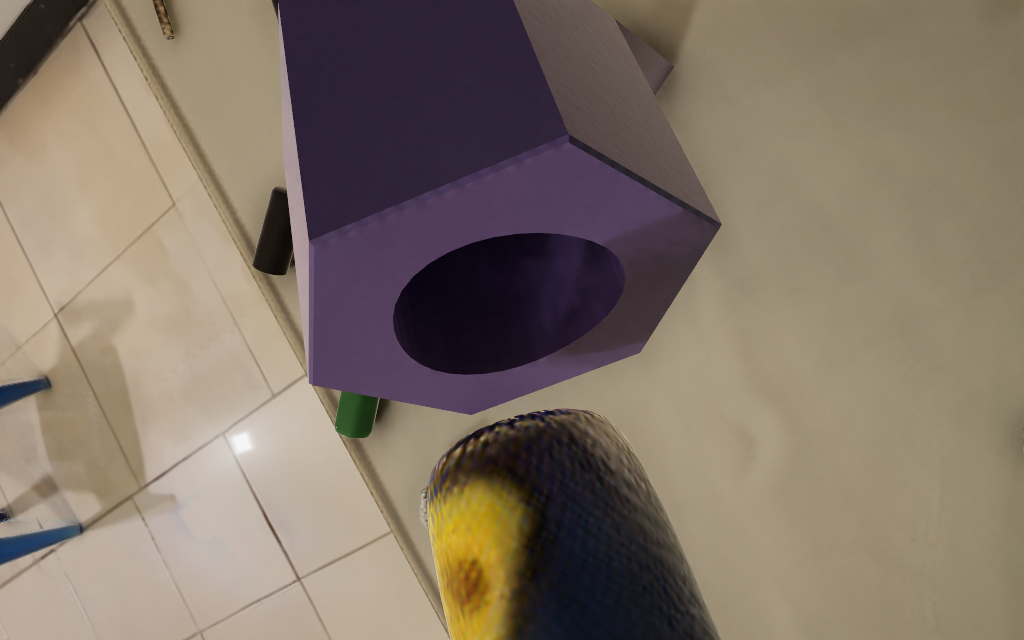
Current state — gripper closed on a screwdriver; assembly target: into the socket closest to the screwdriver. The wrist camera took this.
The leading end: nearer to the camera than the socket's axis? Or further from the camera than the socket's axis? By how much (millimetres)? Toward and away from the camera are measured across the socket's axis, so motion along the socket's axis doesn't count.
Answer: 7 mm further
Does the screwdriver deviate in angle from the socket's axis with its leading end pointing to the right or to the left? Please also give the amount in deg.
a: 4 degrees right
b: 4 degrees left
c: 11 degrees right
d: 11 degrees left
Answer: b
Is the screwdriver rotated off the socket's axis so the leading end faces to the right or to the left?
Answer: Left
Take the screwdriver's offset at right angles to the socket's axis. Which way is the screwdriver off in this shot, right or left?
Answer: It's off to the left.
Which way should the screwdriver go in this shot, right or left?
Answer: It should go right.
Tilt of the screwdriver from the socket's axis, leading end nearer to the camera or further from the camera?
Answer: Nearer
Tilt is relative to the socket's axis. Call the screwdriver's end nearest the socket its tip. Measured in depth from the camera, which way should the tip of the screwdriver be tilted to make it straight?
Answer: Away from the camera
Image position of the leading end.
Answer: [511, 434]
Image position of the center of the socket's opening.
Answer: [508, 310]
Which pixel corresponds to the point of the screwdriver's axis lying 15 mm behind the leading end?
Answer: [547, 542]
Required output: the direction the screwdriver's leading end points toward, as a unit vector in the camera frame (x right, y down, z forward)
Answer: [-0.31, -0.84, 0.44]
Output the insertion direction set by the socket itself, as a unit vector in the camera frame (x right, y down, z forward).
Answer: [-0.24, -0.81, 0.53]
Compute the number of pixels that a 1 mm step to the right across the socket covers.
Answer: 7.2
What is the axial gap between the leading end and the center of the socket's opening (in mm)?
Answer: 15
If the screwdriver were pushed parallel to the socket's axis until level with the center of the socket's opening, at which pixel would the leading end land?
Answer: [486, 344]
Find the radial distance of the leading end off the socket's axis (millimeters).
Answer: 8
